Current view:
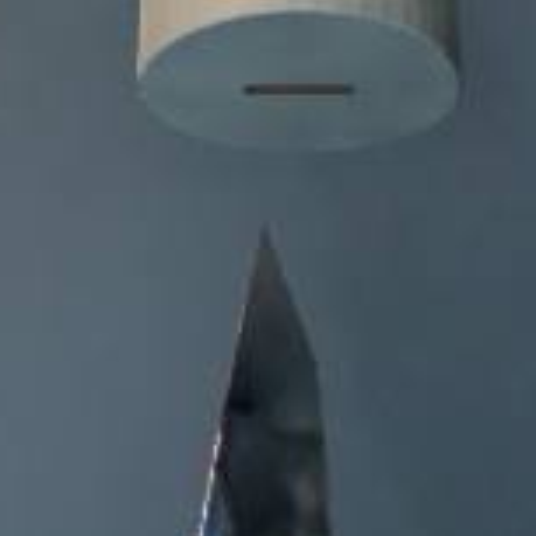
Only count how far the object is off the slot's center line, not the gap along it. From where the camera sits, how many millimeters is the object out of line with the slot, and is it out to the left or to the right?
3.7 mm, to the left
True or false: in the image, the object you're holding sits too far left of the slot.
True
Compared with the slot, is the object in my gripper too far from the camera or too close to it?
It's too far from the camera.
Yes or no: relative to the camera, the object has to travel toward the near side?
Yes
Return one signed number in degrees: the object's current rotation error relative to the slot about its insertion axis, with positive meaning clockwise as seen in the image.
13
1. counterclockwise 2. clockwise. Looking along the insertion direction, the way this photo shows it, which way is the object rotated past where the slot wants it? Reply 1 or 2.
2
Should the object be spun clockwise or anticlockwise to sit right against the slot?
anticlockwise
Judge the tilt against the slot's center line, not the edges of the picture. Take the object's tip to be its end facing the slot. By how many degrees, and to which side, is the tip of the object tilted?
3° to the left
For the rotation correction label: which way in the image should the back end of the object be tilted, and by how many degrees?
Left, 3°
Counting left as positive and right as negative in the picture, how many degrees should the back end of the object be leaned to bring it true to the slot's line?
3°
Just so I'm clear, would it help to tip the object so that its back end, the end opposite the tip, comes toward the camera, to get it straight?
Yes
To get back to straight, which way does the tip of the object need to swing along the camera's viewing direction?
Away from the camera
